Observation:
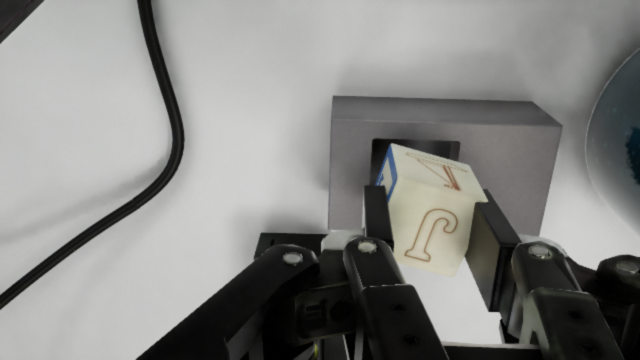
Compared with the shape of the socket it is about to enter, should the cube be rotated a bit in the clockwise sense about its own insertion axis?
No

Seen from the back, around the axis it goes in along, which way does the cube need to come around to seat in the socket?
Counterclockwise

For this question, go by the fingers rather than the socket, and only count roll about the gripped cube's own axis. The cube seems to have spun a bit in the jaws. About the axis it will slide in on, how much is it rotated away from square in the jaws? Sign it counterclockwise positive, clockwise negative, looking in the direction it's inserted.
-15°

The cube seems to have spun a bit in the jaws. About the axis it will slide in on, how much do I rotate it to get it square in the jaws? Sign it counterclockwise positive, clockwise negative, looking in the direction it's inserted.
15°
